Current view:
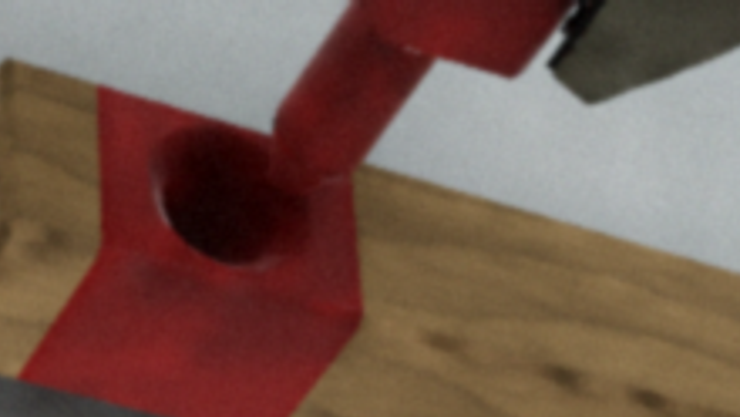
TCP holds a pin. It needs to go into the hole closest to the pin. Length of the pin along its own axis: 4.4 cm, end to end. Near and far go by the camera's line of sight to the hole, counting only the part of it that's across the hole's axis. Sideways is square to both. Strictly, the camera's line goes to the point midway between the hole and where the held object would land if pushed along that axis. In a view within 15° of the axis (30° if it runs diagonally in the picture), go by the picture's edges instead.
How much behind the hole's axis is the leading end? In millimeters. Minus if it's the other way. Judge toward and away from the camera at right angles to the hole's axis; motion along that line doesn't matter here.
2.3
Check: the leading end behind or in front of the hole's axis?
behind
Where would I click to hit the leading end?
(287, 179)
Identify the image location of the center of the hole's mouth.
(230, 198)
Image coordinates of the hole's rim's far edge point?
(262, 154)
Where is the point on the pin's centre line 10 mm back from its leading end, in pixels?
(351, 90)
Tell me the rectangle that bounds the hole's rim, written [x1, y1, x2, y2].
[155, 133, 303, 263]
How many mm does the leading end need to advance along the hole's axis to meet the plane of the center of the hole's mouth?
2.5 mm
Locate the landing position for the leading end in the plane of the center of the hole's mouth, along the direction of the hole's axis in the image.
(272, 202)
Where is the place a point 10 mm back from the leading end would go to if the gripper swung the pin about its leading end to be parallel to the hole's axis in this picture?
(352, 89)
